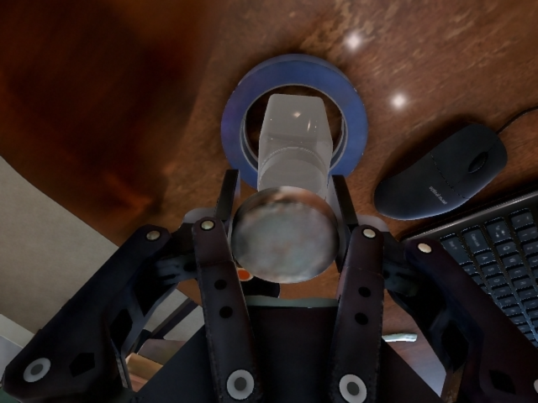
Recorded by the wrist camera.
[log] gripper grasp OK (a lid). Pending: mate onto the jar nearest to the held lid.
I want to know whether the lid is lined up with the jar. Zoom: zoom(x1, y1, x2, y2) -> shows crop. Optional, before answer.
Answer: zoom(180, 100, 390, 310)
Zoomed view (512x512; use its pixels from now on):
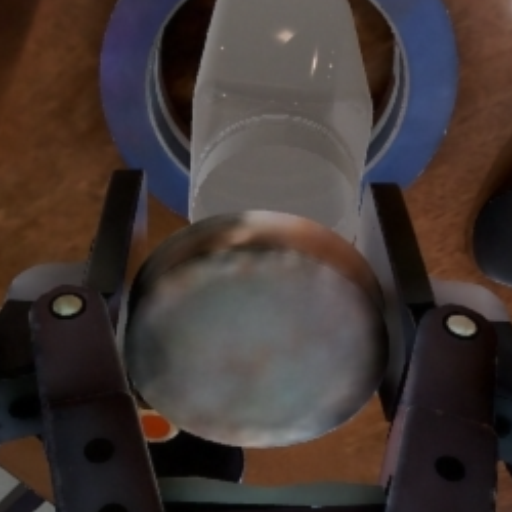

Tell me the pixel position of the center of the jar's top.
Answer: (274, 220)

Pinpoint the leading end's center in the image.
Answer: (255, 318)

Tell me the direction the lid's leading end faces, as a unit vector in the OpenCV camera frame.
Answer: [0.06, -0.56, 0.83]

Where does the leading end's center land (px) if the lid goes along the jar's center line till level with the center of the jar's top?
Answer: (260, 209)

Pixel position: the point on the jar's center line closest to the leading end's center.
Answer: (273, 330)

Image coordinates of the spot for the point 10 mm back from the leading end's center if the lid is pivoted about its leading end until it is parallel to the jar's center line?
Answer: (253, 357)

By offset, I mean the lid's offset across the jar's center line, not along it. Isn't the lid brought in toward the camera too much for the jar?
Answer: Yes

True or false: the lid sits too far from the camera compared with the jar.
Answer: False

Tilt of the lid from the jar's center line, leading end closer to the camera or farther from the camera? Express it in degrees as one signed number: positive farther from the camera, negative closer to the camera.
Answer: +0.7

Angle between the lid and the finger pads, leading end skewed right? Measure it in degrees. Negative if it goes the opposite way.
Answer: +2.2

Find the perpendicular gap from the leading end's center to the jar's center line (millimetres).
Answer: 4.2
